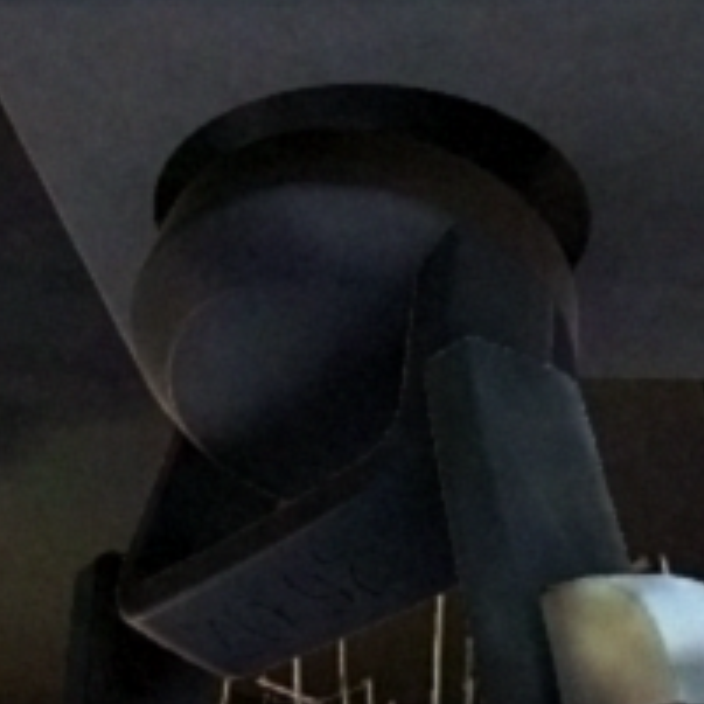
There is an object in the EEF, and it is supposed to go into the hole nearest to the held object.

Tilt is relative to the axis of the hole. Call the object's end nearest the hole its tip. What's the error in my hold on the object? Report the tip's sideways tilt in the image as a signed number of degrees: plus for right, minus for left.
7°
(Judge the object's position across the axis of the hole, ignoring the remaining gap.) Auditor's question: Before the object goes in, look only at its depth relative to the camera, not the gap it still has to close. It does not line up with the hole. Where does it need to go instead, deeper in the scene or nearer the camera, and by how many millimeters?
Nearer the camera, 6 mm
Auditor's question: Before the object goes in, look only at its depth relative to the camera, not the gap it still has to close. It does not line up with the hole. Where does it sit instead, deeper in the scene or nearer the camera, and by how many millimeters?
Deeper in the scene, 6 mm
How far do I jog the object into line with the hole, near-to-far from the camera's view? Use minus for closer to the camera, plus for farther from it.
-6 mm
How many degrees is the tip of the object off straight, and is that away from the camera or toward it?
14°, away from the camera
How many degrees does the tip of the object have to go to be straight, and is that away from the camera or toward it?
14°, toward the camera
